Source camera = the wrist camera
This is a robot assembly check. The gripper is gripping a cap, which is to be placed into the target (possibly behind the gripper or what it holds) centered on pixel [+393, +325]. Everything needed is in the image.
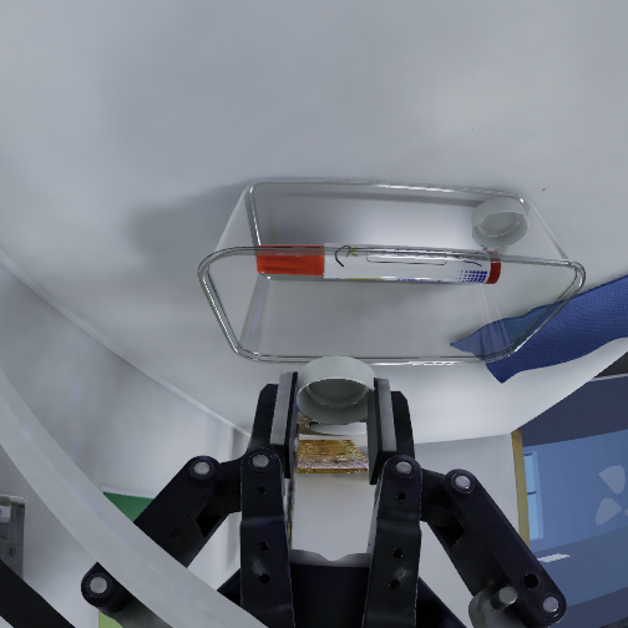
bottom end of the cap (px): [337, 381]
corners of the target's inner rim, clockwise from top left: [192, 256], [597, 269], [501, 362], [241, 361]
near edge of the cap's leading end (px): [333, 355]
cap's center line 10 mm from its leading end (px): [336, 401]
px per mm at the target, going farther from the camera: 0.9
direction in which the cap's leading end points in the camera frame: [0.02, -0.65, 0.76]
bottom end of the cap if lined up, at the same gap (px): [397, 389]
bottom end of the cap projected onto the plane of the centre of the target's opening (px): [336, 311]
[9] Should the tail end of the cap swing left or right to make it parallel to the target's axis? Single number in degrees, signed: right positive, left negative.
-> -1
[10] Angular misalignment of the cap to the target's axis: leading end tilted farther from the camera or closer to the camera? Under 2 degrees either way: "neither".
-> farther
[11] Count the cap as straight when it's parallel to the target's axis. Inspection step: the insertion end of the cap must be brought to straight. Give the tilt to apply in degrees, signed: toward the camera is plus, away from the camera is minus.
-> 20°
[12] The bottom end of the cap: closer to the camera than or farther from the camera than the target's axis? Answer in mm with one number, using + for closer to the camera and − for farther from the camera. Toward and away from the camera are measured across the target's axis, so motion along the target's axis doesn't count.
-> 16.1
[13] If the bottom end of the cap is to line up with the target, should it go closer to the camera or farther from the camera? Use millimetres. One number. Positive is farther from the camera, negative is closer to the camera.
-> 16.1
